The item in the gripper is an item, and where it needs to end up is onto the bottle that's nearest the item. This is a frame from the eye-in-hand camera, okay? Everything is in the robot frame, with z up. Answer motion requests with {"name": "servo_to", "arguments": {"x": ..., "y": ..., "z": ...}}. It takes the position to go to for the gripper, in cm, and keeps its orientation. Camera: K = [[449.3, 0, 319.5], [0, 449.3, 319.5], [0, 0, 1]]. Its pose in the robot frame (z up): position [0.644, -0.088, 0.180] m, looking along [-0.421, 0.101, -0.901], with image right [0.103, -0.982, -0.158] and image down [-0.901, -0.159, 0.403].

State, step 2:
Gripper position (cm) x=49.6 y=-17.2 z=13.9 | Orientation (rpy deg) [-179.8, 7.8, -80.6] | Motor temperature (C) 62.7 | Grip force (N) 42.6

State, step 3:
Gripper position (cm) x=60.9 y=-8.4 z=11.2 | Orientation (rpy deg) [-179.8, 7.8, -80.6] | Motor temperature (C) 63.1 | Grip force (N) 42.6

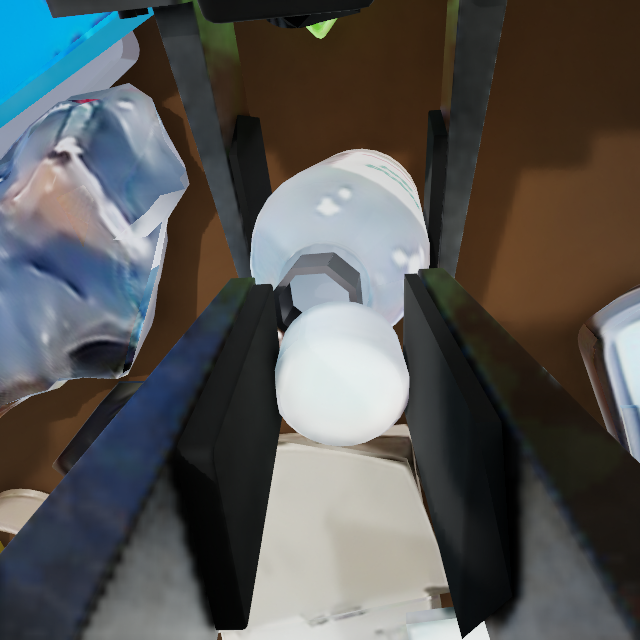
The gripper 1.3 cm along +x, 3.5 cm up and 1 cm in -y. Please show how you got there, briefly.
Now at x=60.9 y=-8.4 z=11.2
Move by x=1.3 y=-1.0 z=3.5
x: 60.9 + 1.3 = 62.2
y: -8.4 - 1.0 = -9.4
z: 11.2 + 3.5 = 14.7
Answer: {"name": "servo_to", "arguments": {"x": 62.2, "y": -9.4, "z": 14.7}}
